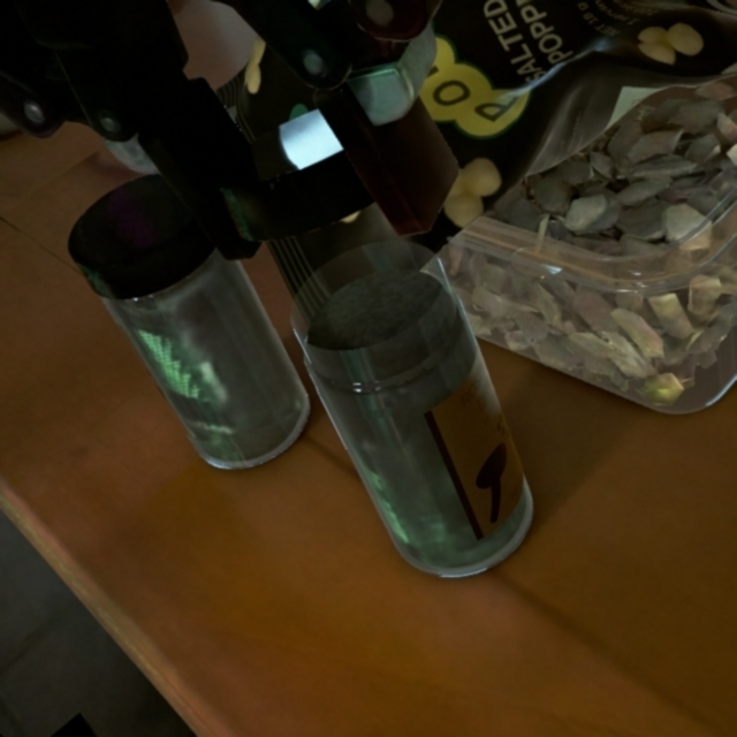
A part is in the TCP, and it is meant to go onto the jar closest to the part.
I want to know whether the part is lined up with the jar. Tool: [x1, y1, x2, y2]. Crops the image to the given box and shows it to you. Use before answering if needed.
[110, 50, 530, 470]
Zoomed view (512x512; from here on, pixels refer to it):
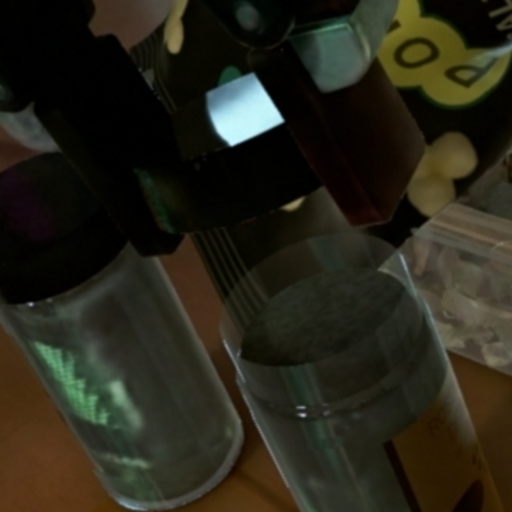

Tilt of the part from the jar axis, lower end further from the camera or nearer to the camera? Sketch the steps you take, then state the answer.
If it were straight, the part would be seen about 58° from end-on
It's seen about 73° from end-on
Its upper end leans 73 - 58 = 15° further from the camera, so its lower end points nearer to the camera
Answer: nearer

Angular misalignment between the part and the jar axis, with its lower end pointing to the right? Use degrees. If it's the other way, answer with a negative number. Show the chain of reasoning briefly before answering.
Lower end at (266, 172)
10 mm back along its center line: (245, 123)
If it were straight, that would be at (247, 128)
The difference has a component of 0.6 px to the left
At about 5.62 px/mm, that's 0.6 / 5.62 = 0.1 mm
Its upper end leans asin(0.1 / 10) = 1° that way, so its lower end points to the right
Answer: 1

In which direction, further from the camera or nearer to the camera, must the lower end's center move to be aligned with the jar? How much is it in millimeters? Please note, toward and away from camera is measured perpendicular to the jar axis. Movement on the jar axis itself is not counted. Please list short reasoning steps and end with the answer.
Lower end at (266, 172), jar at (324, 327)
Gap along the axis ≈ 40.8 mm
Pushed straight on, it lands at (335, 334)
Its miss has a component of 10.5 px nearer to the camera
Scale that way ≈ 3.08 px/mm
Offset = 10.5 / 3.08 = 3.4 mm
Answer: further, 3.4 mm

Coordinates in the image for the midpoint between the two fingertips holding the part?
(282, 213)

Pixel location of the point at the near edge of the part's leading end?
(282, 208)

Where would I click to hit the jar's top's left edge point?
(241, 363)

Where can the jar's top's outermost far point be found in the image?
(303, 278)

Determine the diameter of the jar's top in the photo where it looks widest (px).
181 px

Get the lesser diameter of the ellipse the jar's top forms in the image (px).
112 px

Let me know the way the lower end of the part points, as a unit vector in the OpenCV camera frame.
[0.37, 0.82, 0.43]

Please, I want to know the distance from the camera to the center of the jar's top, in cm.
29.1 cm

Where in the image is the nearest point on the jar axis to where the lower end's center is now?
(255, 166)
